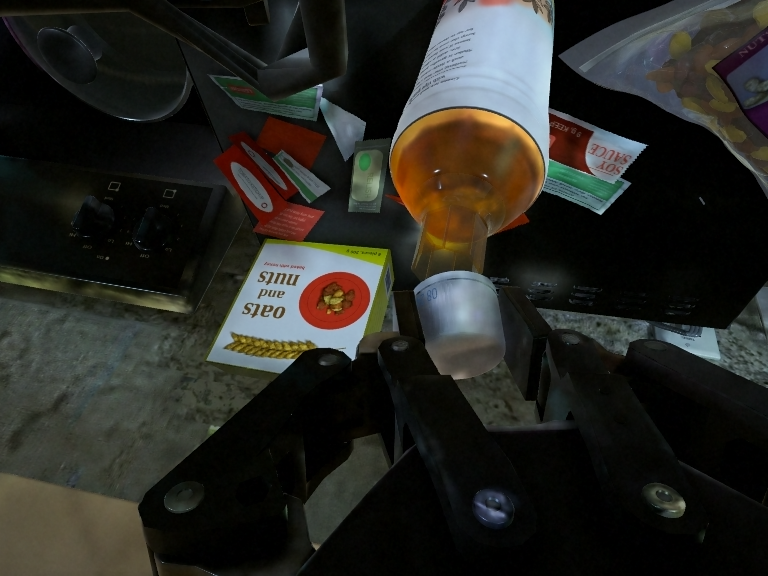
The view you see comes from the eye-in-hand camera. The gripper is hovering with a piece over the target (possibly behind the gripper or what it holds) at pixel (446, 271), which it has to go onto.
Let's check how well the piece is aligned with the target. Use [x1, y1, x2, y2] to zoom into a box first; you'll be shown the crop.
[330, 210, 510, 390]
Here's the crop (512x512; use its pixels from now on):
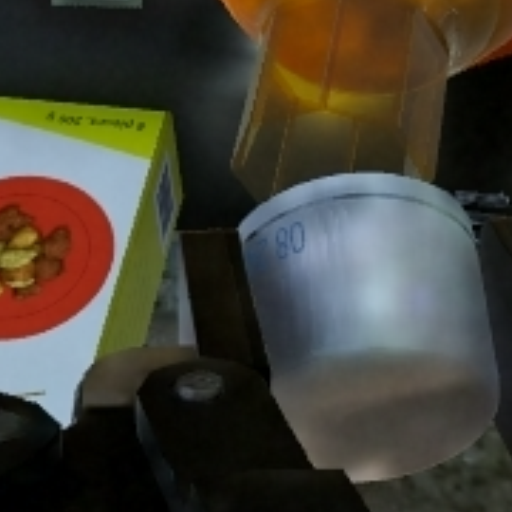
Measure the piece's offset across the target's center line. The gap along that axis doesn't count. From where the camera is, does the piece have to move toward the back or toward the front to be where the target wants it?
front
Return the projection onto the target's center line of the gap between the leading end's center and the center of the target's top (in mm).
7.9 mm
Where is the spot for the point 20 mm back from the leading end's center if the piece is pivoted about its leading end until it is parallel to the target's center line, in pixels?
[329, 390]
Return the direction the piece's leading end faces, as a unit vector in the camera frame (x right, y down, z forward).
[-0.02, -0.77, 0.64]
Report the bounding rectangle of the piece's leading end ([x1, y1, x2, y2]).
[225, 173, 473, 324]
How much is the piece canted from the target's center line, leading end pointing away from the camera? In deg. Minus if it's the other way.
2
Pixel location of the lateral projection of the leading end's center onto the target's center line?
[321, 222]
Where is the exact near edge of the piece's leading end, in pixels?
[361, 171]
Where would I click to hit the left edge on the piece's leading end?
[225, 255]
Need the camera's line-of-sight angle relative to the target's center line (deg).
50 degrees
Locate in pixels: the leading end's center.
[349, 254]
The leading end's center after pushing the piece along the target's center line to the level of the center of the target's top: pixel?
[356, 205]
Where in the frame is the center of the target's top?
[329, 173]
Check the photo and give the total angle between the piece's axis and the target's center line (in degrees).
13 degrees
